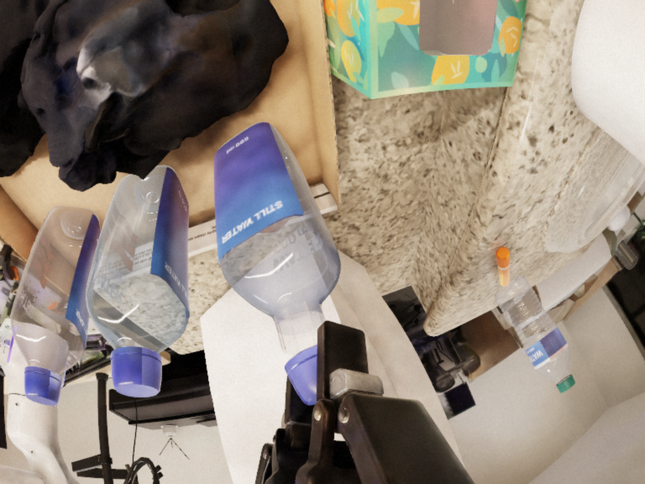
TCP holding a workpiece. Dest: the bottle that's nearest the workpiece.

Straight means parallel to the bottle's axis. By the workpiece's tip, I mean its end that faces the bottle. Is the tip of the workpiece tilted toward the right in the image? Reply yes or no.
no
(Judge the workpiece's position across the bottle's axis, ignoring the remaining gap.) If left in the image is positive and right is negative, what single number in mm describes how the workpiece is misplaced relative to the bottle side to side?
-1.9 mm
